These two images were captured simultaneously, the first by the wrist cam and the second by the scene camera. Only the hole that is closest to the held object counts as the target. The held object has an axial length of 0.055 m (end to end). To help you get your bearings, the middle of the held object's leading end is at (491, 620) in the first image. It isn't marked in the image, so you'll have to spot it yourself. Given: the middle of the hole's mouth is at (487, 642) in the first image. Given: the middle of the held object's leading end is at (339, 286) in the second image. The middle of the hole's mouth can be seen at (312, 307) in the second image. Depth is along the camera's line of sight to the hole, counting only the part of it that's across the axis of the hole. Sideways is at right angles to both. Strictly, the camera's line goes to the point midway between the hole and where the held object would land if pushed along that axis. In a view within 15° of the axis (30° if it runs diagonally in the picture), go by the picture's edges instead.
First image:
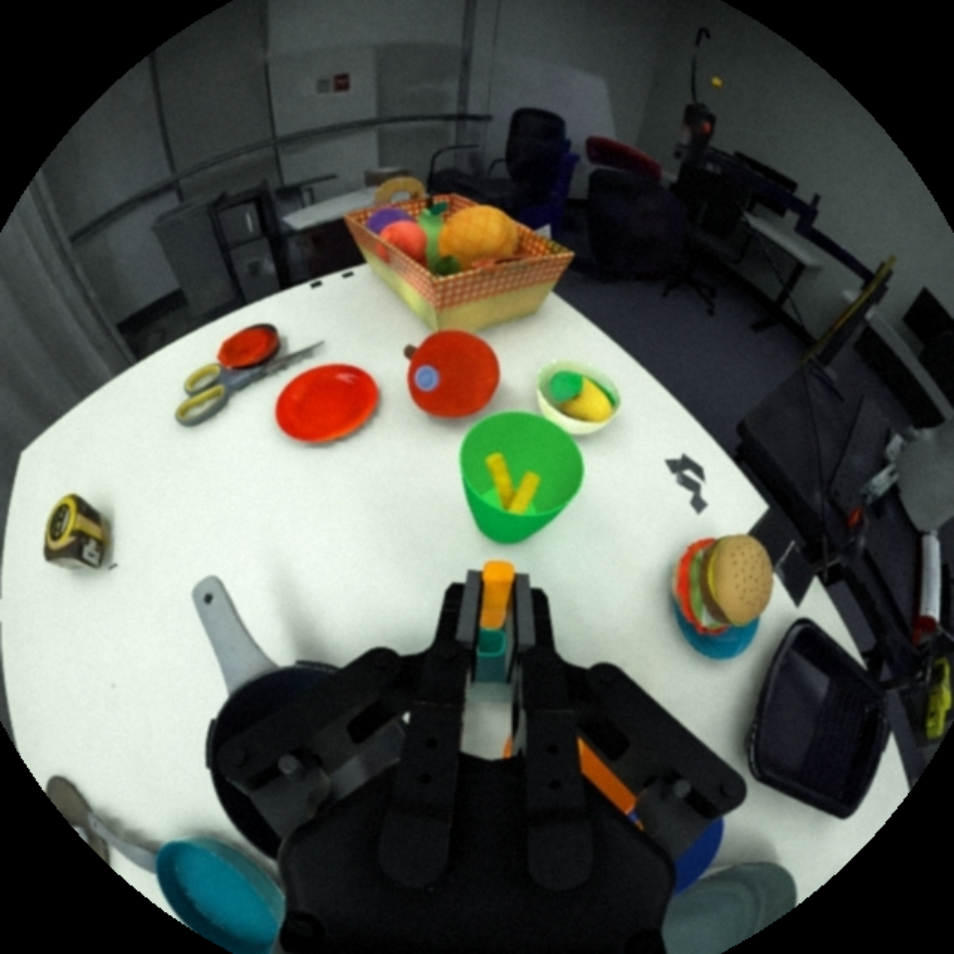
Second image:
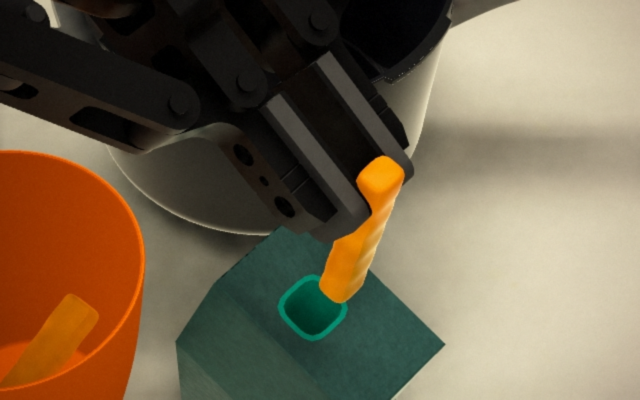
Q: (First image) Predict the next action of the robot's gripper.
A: Swing the held object's tail end 3° to the left and 9° further from the camera, pivoting on its leading end. Move the held object 0.0020 m to the left and 0.0023 m nearer to the camera. Then slide it straight in.
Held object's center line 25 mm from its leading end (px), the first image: (494, 601)
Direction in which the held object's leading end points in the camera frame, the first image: [-0.02, 0.66, 0.75]
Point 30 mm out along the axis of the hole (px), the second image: (350, 258)
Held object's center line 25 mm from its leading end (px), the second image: (358, 237)
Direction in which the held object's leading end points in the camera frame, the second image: [-0.18, 0.53, 0.83]
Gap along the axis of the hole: 0.0198 m
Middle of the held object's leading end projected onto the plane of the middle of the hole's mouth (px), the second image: (315, 317)
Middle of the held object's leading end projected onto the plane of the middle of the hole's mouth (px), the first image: (491, 637)
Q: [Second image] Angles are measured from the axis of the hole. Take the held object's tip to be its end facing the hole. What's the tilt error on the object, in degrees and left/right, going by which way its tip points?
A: 9° right
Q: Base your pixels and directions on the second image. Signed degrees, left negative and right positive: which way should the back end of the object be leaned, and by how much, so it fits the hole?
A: +9°
